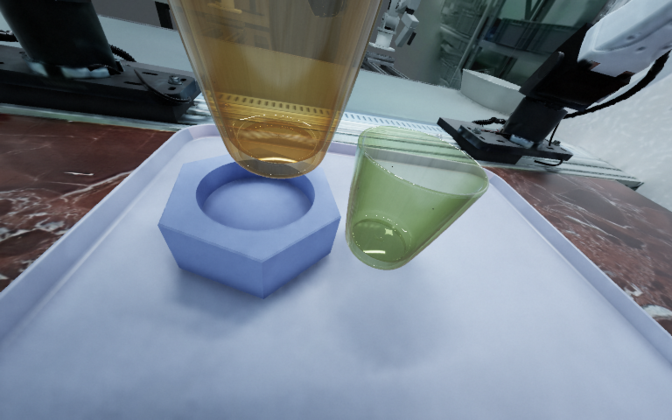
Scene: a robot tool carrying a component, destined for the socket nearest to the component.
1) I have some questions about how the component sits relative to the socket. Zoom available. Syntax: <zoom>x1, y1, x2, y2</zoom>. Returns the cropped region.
<zoom>130, 0, 480, 350</zoom>
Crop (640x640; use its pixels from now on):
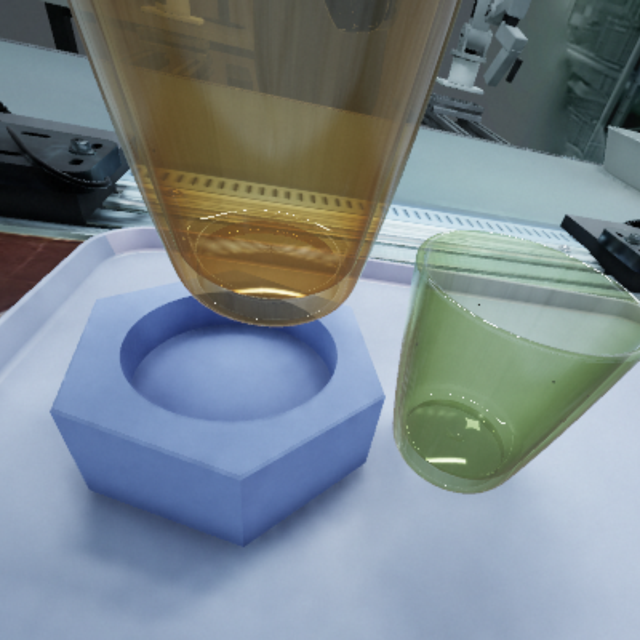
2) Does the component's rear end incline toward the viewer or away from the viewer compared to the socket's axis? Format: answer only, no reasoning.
toward
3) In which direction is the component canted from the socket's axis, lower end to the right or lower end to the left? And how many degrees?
1.2° right
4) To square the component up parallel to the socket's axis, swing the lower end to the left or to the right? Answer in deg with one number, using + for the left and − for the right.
+1.2
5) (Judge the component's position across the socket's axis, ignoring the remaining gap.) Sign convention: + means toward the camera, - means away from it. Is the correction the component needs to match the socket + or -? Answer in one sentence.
The correction is +.
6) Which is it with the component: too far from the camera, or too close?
Too far from the camera, 23.9 mm.
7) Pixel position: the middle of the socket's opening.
(237, 345)
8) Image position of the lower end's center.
(271, 273)
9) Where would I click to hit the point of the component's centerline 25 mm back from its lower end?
(271, 207)
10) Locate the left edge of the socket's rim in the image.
(122, 342)
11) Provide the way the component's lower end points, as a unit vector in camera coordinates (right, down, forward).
[-0.20, 0.63, 0.75]
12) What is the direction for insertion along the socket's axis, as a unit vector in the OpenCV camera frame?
[-0.20, 0.72, 0.66]
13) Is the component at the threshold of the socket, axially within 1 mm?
no
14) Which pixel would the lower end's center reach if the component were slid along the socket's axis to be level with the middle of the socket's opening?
(270, 308)
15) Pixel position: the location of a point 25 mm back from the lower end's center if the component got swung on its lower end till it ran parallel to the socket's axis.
(272, 203)
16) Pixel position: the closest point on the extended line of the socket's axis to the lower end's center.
(235, 308)
